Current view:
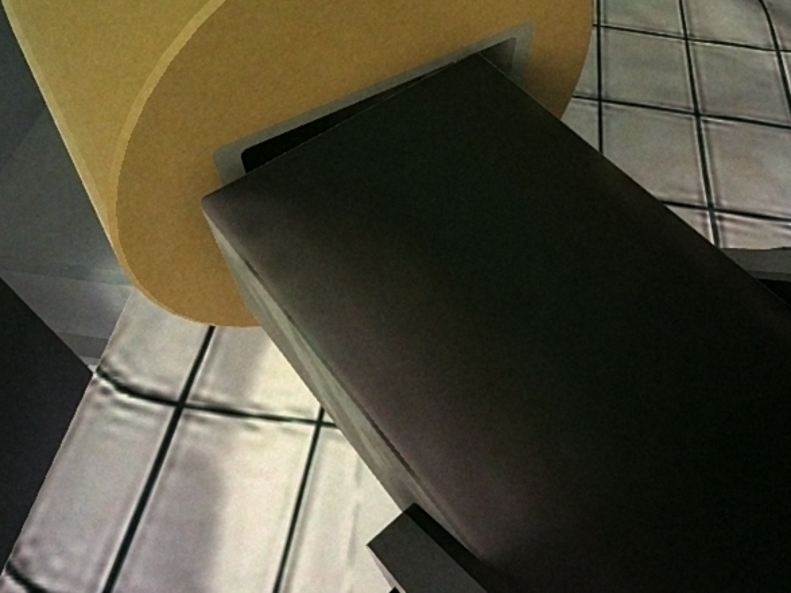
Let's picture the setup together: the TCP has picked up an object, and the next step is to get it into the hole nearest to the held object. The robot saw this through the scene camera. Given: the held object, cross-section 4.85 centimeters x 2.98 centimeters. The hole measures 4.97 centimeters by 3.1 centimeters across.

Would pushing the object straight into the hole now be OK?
No. Swing the object's rear end 5.2° left and 2.5° toward the camera, pivoting on its leading end. Shift the object 7 mm right and 6 mm away from the camera. Then guide it straight in.

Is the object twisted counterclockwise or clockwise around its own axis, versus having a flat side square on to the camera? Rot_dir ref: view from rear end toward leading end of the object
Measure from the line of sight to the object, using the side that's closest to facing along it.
clockwise
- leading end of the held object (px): (357,177)
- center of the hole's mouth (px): (393,154)
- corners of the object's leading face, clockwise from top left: (194,196), (477,44), (463,165), (242,304)
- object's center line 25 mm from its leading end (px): (459,283)
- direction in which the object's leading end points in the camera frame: [-0.65, -0.63, 0.42]
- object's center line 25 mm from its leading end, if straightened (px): (445,292)
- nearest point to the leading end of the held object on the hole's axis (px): (402,166)
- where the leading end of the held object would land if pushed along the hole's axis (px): (348,164)
